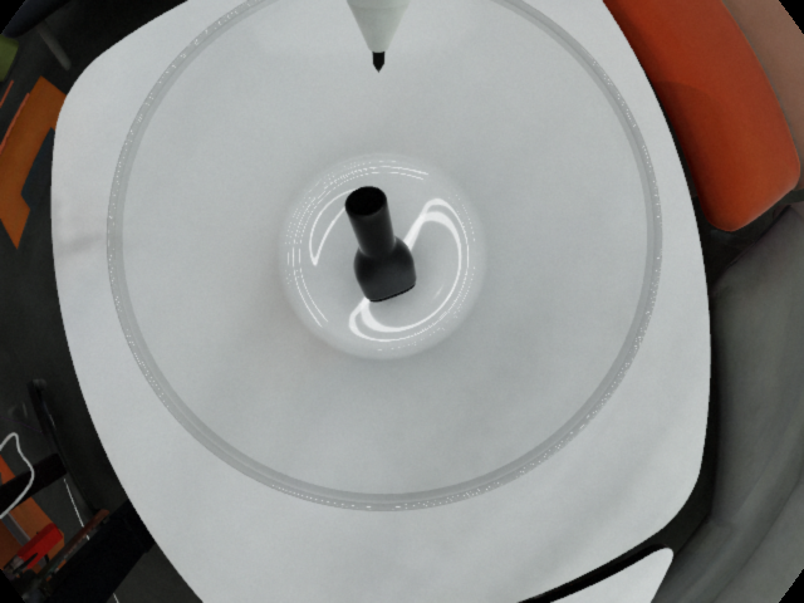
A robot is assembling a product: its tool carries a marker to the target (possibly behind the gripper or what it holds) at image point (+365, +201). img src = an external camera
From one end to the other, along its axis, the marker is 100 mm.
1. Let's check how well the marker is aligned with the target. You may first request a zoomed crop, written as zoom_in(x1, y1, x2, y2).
zoom_in(290, 0, 680, 390)
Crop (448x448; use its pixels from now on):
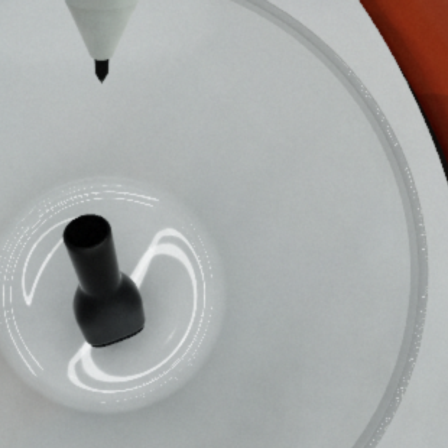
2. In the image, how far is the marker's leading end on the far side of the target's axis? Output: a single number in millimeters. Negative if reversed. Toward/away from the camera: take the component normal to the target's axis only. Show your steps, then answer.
Leading end at (101,83), target at (86,231)
Gap along the axis ≈ 33.8 mm
Pushed straight in, it lands at (127,235)
Its miss has a component of 13.2 px nearer to the camera
Scale that way ≈ 3.64 px/mm
Offset = 13.2 / 3.64 = 3.6 mm
=> -3.6
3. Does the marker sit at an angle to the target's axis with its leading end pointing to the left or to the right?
Left
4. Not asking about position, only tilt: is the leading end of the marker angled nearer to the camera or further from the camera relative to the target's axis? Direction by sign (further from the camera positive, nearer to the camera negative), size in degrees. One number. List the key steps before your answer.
Leading end at (101,83)
10 mm back along its center line: (101,23)
If it were straight, that would be at (89,19)
The difference has a component of 4.3 px nearer to the camera
At about 2.29 px/mm, that's 4.3 / 2.29 = 1.9 mm
Its tail end leans asin(1.9 / 10) = 11° that way, so its leading end points further from the camera
=> +11
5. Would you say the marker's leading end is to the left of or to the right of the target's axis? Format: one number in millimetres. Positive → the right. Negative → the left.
+8.0
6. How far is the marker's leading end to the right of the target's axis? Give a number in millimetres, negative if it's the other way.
+8.0
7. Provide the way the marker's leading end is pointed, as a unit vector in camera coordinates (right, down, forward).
[-0.05, 0.25, 0.97]
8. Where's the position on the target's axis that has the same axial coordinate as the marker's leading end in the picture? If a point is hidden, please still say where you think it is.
(43,86)
